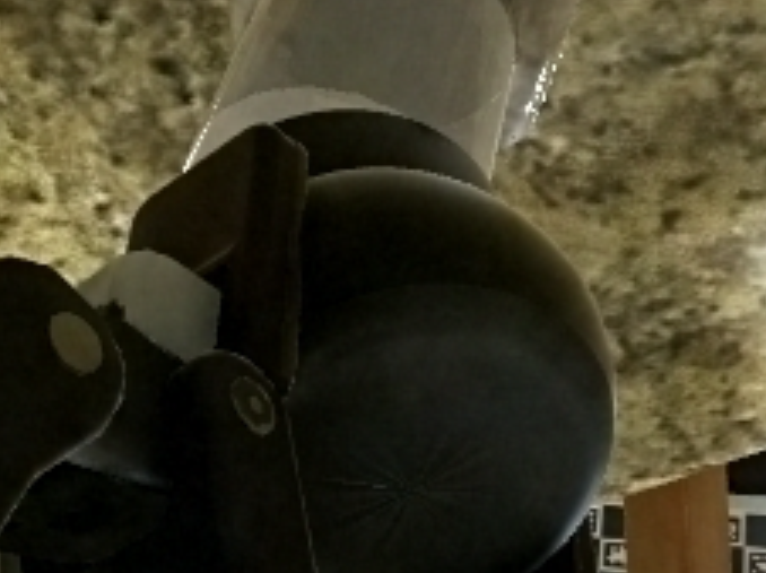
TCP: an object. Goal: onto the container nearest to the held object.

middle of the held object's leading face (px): [332, 277]
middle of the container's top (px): [328, 213]
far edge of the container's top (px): [296, 313]
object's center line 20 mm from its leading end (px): [365, 364]
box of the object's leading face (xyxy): [148, 107, 507, 423]
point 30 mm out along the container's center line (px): [276, 369]
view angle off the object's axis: 33°
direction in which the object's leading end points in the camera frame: [-0.21, -0.56, 0.80]
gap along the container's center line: 14 mm
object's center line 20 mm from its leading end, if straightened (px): [296, 389]
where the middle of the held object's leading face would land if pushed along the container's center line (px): [354, 209]
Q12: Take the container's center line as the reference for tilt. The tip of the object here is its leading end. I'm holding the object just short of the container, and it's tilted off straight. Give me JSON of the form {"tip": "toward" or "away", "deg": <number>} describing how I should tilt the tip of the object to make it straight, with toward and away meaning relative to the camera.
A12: {"tip": "toward", "deg": 18}
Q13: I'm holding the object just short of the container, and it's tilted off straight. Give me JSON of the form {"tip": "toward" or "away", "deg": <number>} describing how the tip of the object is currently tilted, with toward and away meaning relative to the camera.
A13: {"tip": "away", "deg": 18}
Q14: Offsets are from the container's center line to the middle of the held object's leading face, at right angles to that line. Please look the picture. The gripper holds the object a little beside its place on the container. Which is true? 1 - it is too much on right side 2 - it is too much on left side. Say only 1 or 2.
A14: 1
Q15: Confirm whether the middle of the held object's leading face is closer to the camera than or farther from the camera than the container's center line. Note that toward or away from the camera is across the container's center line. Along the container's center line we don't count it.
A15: closer
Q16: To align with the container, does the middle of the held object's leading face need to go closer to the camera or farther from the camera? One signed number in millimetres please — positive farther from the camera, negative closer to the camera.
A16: 2
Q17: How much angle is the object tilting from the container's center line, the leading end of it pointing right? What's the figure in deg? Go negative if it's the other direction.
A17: -20
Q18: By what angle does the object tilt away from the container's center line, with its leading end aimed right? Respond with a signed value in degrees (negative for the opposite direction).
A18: -20
